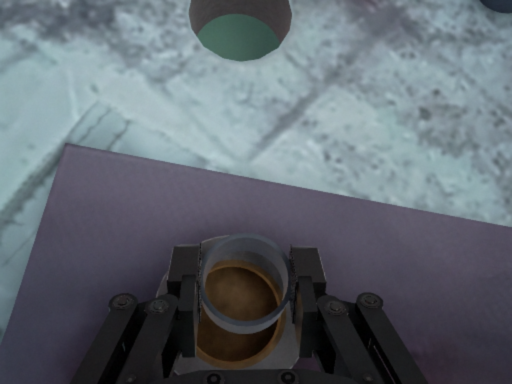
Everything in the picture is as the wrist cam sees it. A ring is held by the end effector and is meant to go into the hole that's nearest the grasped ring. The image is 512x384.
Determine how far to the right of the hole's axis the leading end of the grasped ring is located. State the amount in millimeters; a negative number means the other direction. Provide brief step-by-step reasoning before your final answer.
Leading end at (244, 288), hole at (233, 313)
Gap along the axis ≈ 5.1 mm
Pushed straight in, it lands at (243, 289)
Its miss has a component of 10.3 px right
Scale that way ≈ 2.93 px/mm
Offset = 10.3 / 2.93 = 3.5 mm
Answer: 3.5

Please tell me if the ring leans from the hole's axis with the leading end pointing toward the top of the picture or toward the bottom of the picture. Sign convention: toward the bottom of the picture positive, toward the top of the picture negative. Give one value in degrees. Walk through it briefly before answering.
Leading end at (244, 288)
10 mm back along its center line: (245, 281)
If it were straight, that would be at (245, 287)
The difference has a component of 6.0 px toward the top of the picture
At about 3.2 px/mm, that's 6.0 / 3.2 = 1.9 mm
Its tail end leans asin(1.9 / 10) = 11° that way, so its leading end points toward the bottom of the picture
Answer: 11

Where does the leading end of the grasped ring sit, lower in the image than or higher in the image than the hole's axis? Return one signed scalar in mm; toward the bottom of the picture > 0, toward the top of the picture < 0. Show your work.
Leading end at (244, 288), hole at (233, 313)
Gap along the axis ≈ 5.1 mm
Pushed straight in, it lands at (243, 289)
Its miss has a component of 23.7 px toward the top of the picture
Scale that way ≈ 2.99 px/mm
Offset = 23.7 / 2.99 = 7.9 mm
Answer: -7.9

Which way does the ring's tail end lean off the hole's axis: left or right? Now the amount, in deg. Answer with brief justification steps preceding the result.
Leading end at (244, 288)
10 mm back along its center line: (245, 281)
If it were straight, that would be at (245, 287)
The difference has a component of 0.5 px left
At about 3.16 px/mm, that's 0.5 / 3.16 = 0.2 mm
Its tail end leans asin(0.2 / 10) = 1° that way, so its leading end points right
Answer: left, 1 deg

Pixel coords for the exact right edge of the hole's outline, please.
(281, 313)

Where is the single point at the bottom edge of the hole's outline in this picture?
(232, 364)

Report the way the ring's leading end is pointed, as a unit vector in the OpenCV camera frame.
[-0.05, 0.40, 0.91]

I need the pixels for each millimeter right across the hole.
2.9

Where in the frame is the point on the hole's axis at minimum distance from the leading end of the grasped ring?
(233, 313)
